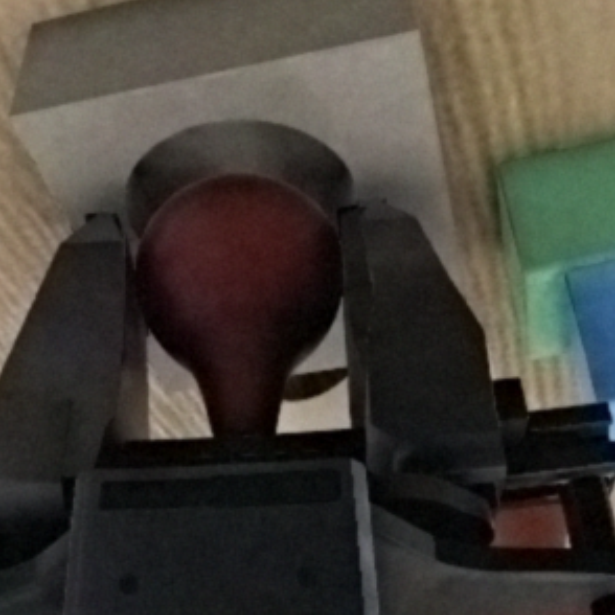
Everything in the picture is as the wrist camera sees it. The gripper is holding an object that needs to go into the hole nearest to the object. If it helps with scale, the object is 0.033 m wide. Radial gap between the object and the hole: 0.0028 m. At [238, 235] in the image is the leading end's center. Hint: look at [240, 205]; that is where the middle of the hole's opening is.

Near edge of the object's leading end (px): [238, 168]
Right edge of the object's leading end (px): [328, 233]
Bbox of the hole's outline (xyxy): [124, 119, 355, 279]
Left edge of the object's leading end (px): [148, 236]
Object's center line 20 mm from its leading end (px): [241, 329]
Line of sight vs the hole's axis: 47°
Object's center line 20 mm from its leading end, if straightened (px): [238, 333]
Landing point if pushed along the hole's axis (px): [238, 213]
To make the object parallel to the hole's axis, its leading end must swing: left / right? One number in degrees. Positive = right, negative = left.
1
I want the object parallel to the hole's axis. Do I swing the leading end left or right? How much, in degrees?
Right, 1°
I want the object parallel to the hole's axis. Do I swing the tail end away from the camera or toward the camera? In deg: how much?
Away, 3°
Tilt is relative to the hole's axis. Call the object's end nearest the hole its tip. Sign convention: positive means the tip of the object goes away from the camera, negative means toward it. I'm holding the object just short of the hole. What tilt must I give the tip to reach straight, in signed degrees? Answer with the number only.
-3
